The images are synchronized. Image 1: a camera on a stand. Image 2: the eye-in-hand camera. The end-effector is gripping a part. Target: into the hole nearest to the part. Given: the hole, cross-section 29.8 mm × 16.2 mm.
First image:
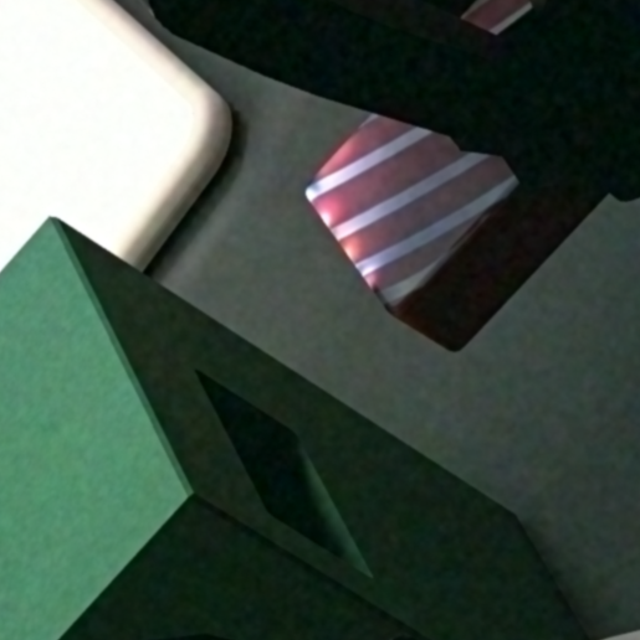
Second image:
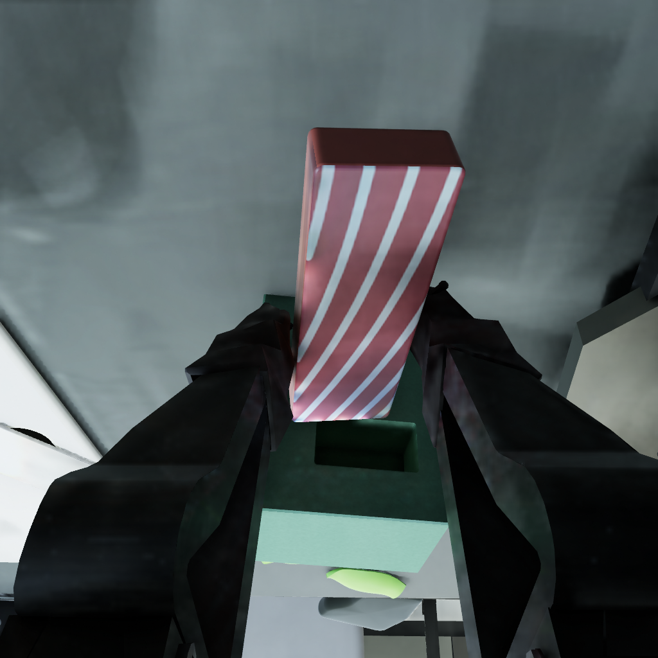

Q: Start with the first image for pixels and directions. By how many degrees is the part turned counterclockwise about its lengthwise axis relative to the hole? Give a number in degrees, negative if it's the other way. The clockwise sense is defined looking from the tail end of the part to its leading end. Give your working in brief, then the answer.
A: Across its leading end, its midline runs from (344, 252) to (409, 293)
Matched to the hole, that would run from (341, 248) to (412, 298)
So it's rolled about 9° counterclockwise
So: 9

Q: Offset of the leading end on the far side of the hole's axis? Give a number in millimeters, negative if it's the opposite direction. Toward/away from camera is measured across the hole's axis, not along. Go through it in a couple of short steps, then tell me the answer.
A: The first image: leading end at (376, 273), hole at (282, 471)
The second image: leading end at (337, 402), hole at (366, 442)
Let g be the gap along the axis, d the offset away from the first image's camera, and s the offset to the right in the first image
s ≈ -7.0 mm
In the first image it looks 23.1 mm out along the axis: 0.97 g + 0.25 d = 23.1
In the second image it looks -10.2 mm across the axis (right is positive): -0.94 d + 0.34 s = -10.2
Solving: g = 21.7 mm, d = 8.3 mm
So: 8.3
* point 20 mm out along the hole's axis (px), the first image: (402, 340)
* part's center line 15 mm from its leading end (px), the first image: (468, 174)
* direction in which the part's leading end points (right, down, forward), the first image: [-0.65, 0.72, 0.25]
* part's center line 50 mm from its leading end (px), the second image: (364, 261)
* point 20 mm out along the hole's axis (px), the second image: (377, 406)
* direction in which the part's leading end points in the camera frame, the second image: [-0.09, 0.64, 0.76]
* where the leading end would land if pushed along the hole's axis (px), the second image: (329, 442)
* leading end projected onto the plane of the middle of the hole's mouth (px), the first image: (248, 414)

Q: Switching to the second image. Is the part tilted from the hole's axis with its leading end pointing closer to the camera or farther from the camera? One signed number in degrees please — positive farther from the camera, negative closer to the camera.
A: -1
